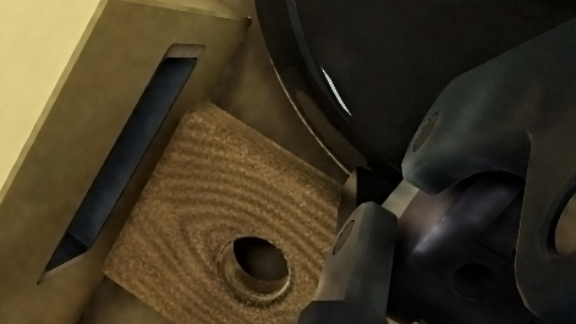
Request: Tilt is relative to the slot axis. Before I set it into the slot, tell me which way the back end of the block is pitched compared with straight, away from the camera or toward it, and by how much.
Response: Away from the camera by 5°
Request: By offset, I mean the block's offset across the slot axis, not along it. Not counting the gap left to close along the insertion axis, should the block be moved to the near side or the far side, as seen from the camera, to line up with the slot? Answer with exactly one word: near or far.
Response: near
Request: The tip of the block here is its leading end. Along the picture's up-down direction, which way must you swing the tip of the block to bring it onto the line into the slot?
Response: Upward
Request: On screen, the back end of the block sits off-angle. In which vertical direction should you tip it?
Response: Down
